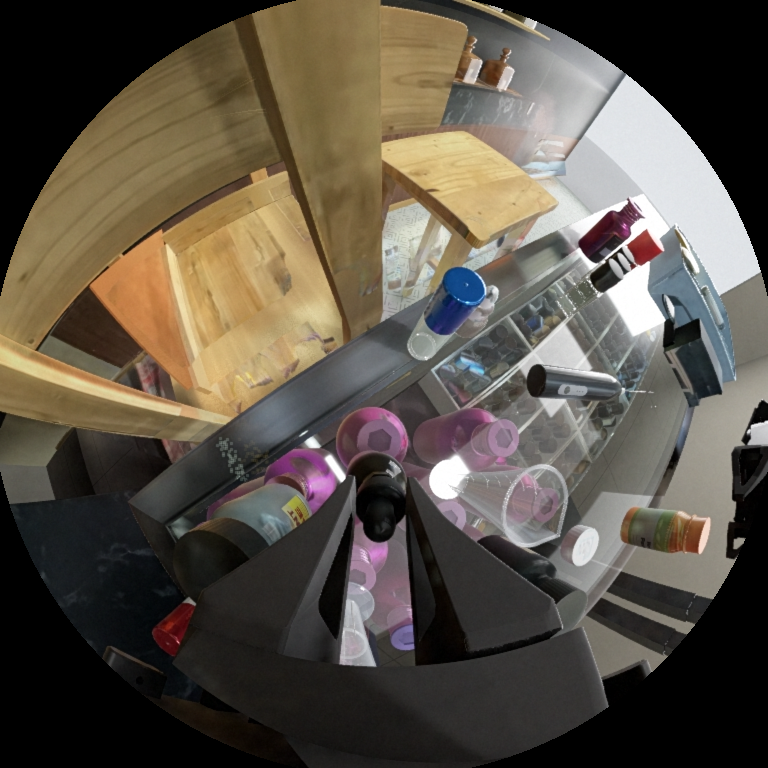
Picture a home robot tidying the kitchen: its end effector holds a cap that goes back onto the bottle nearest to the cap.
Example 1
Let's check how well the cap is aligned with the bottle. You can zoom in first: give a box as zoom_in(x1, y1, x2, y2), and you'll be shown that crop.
zoom_in(320, 440, 430, 550)
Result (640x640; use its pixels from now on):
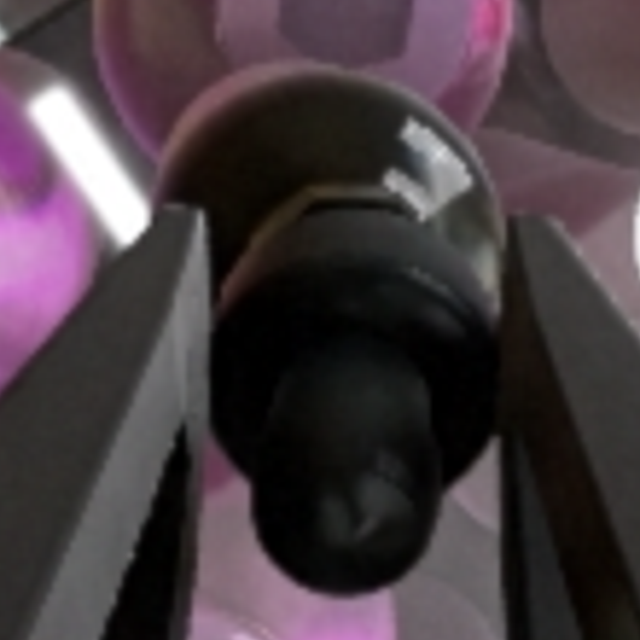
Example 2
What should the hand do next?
Swing the cap's tail end 7 deg right and 10 deg up in the image, pivoting on its leading end. Move the cap 2 mm up in the image. Then push it straight on.
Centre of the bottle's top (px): (353, 294)
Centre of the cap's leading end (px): (355, 335)
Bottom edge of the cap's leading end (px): (355, 458)
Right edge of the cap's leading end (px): (496, 336)
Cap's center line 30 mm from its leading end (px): (344, 510)
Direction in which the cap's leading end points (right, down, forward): [0.01, 0.04, 1.00]
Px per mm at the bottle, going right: 12.2
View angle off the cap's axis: 22 deg
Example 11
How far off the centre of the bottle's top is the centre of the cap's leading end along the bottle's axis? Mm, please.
Hard to tell when looking along the axis: roughly 1 to 16 mm. A side view would help.
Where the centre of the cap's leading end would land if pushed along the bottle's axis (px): (347, 320)
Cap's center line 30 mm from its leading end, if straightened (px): (408, 431)
